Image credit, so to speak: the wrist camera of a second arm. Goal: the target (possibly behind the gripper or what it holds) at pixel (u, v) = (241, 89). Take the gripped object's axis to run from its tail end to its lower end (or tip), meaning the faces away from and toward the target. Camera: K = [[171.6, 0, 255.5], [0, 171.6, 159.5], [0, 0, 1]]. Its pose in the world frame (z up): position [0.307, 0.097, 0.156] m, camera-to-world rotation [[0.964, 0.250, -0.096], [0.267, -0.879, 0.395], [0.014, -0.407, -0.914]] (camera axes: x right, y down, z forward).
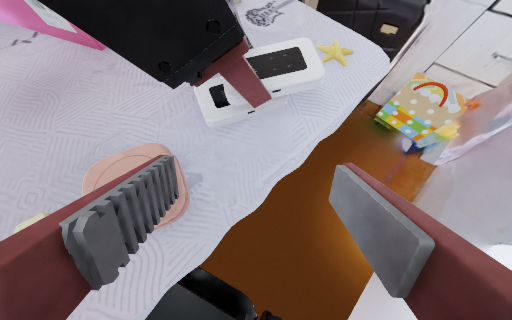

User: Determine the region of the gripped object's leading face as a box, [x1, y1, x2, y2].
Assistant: [222, 47, 324, 108]
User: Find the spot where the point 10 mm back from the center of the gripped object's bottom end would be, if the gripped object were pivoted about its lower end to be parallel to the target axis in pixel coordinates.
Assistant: (271, 67)
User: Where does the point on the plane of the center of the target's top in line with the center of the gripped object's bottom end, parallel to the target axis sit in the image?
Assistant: (269, 85)
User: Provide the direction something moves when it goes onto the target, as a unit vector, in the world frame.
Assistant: [0.00, 0.00, -1.00]
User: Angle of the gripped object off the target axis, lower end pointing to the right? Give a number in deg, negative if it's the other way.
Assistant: 6
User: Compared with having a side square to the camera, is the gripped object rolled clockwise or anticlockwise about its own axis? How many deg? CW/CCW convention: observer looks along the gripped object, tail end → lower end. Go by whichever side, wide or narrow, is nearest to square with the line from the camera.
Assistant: 11° anticlockwise
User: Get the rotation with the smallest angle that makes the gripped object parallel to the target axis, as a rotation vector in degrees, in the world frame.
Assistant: [-5, 5, 0]
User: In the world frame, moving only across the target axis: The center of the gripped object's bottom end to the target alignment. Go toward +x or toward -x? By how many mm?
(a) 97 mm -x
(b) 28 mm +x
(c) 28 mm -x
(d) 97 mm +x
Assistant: c
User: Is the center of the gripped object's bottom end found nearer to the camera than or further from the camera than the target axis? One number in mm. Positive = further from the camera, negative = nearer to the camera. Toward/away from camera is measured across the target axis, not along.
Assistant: 6
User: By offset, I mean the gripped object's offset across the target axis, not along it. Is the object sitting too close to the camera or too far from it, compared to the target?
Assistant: Too far
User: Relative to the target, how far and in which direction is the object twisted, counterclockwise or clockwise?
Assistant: It's twisted 12° clockwise.
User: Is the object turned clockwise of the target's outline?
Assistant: Yes.
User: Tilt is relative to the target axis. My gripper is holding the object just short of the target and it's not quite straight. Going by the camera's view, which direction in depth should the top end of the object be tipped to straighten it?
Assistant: Away from the camera
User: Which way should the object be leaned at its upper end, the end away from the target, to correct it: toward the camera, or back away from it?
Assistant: Back away from it
